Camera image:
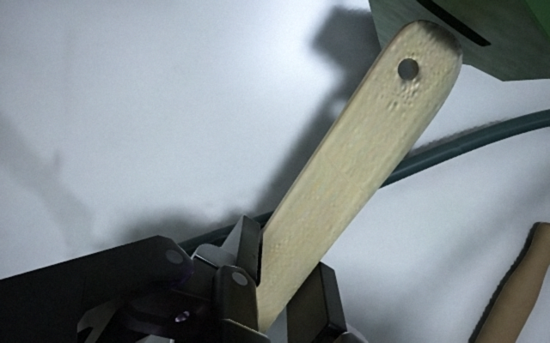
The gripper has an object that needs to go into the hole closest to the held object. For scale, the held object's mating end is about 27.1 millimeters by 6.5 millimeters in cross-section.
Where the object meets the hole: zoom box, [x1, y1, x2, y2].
[240, 0, 550, 310]
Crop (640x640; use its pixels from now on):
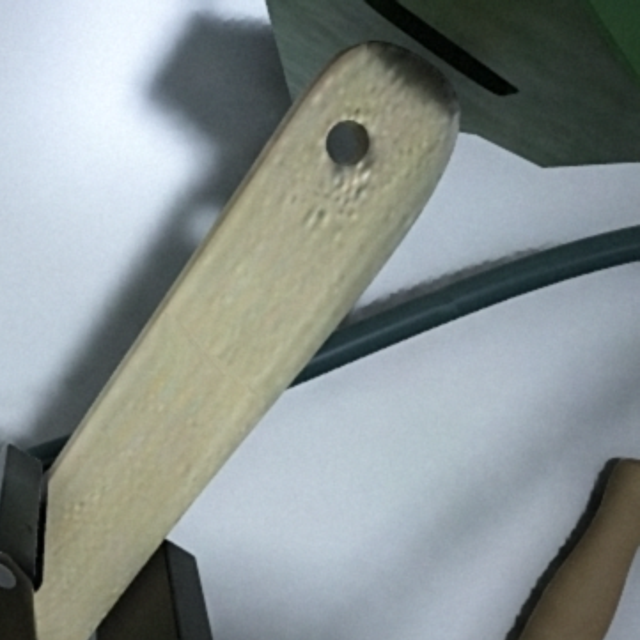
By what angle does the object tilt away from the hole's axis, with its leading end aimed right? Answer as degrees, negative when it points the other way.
0
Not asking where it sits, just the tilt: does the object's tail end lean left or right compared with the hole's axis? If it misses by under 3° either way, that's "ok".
ok
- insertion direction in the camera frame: [0.55, -0.82, -0.14]
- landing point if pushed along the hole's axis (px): [430, 50]
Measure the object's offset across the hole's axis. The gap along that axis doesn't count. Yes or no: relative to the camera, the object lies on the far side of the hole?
Yes
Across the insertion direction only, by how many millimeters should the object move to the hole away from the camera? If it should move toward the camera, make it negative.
-4.4 mm
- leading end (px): [422, 62]
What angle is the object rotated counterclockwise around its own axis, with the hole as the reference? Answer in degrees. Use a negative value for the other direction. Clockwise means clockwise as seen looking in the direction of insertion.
-5
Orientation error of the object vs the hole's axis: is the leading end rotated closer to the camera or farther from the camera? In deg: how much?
1° farther
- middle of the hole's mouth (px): [434, 41]
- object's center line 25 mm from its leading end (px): [332, 190]
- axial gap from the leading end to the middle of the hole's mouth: 0.22 cm
